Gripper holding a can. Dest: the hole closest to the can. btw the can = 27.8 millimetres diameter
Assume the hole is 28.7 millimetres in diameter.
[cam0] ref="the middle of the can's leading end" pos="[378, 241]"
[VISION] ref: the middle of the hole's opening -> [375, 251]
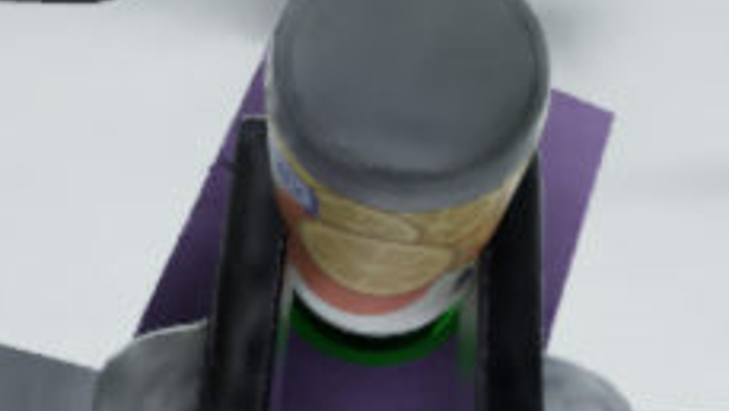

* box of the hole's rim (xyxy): [277, 158, 471, 351]
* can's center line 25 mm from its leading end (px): [392, 168]
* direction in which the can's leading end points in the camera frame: [-0.08, 0.44, 0.90]
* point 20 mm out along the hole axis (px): [402, 215]
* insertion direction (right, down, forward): [-0.19, 0.34, 0.92]
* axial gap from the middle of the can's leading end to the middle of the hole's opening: 6.4 mm
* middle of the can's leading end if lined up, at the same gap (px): [383, 241]
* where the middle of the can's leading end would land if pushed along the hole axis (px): [370, 252]
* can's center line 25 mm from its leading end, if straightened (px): [414, 189]
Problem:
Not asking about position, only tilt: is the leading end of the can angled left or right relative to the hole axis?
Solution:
right
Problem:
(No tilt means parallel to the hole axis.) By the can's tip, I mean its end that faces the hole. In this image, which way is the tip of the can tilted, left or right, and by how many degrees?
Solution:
Right, 6 degrees
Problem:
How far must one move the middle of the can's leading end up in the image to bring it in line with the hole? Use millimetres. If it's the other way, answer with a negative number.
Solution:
0.1
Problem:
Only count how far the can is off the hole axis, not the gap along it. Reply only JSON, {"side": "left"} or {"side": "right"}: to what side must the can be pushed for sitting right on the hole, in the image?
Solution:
{"side": "right"}
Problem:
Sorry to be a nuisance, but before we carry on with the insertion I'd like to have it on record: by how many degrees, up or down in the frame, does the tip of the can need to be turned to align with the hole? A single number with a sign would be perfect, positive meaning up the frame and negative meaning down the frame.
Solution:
+6°
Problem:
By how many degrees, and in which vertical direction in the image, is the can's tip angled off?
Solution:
6° down
